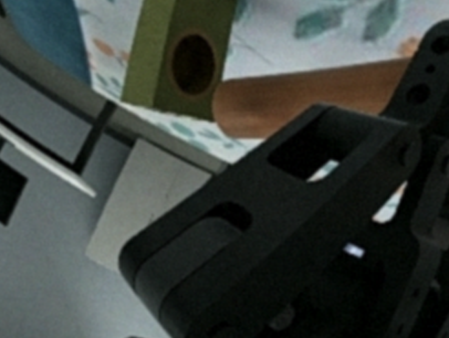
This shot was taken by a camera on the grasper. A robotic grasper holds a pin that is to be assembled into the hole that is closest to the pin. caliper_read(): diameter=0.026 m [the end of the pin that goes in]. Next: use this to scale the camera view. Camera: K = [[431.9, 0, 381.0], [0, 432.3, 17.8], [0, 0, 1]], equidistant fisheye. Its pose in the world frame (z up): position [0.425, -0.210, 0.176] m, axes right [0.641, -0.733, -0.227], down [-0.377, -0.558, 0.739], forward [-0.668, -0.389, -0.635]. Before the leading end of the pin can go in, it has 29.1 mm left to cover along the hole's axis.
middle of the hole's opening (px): (194, 64)
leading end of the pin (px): (231, 108)
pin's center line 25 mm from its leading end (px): (274, 105)
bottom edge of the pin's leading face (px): (233, 137)
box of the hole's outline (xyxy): [171, 34, 214, 95]
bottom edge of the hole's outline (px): (192, 95)
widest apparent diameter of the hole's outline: 61 px
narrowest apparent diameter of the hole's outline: 43 px
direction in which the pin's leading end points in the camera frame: [-0.89, 0.17, 0.43]
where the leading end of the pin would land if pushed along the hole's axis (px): (187, 103)
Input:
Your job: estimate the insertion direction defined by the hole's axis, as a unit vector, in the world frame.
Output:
[-0.86, 0.51, 0.00]
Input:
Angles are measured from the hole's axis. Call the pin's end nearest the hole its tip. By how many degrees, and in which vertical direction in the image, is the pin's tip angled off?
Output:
7° down
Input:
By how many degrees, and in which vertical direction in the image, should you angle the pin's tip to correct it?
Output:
7° up
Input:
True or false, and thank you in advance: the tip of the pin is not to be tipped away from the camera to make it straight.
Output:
True
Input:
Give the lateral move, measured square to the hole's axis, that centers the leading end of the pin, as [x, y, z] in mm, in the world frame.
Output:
[3.7, 6.3, -17.5]
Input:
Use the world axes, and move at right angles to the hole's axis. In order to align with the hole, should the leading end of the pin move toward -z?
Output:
yes
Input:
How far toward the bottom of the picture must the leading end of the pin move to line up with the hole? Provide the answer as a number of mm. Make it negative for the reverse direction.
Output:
-18.7
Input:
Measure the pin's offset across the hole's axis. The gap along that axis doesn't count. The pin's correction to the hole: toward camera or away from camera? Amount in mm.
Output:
Away from camera, 3.2 mm.
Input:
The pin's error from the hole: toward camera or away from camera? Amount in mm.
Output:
Toward camera, 3.2 mm.
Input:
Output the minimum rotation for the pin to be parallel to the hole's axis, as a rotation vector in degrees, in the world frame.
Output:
[-2, -3, -7]
